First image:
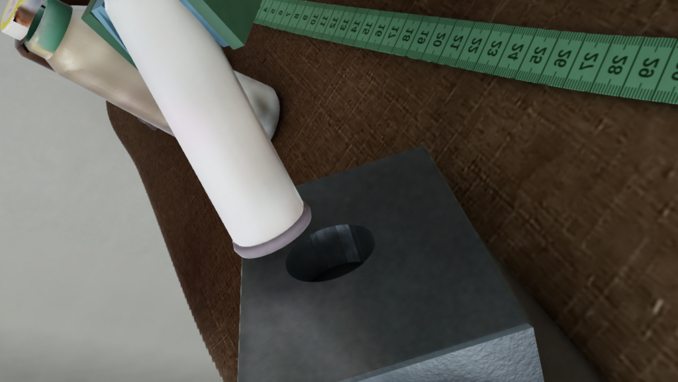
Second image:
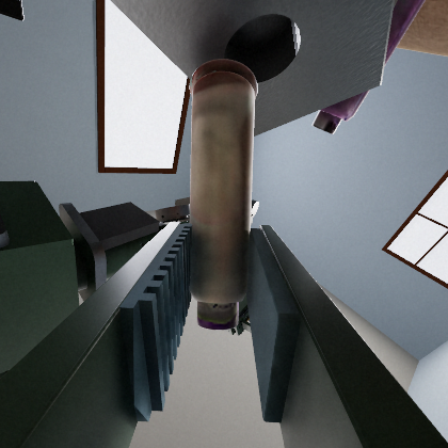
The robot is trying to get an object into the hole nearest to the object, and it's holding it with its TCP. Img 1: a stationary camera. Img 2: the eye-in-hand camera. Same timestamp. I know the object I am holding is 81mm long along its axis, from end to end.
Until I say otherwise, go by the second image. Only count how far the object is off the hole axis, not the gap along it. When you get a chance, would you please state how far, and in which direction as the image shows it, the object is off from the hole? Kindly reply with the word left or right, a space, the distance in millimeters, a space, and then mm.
left 14 mm
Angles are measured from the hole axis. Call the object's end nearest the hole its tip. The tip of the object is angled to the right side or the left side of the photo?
It is angled to the right side.
